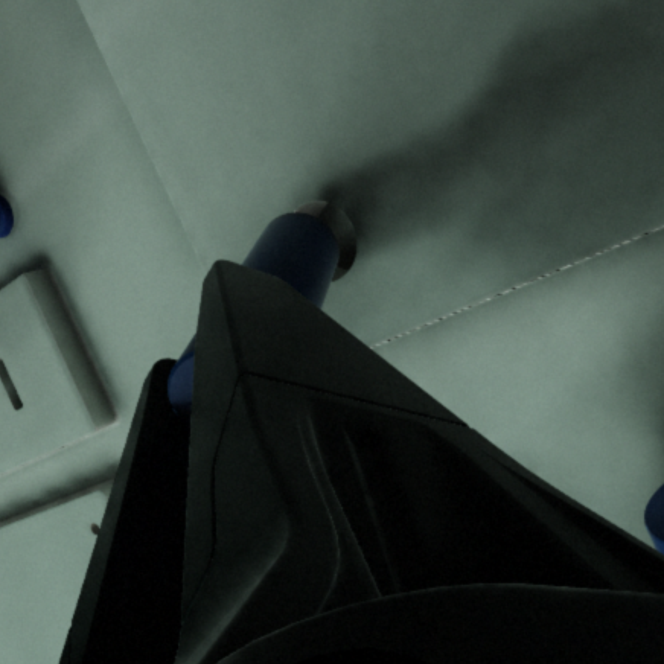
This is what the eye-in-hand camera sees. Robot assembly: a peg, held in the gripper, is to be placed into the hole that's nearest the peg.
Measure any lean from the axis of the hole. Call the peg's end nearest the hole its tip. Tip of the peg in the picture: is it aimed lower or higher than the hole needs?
higher

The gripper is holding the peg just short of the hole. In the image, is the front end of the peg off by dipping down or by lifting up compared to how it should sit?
up

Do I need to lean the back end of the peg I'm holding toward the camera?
No.

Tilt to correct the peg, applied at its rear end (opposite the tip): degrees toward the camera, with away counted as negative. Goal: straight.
-13°

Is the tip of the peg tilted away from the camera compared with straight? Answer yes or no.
yes
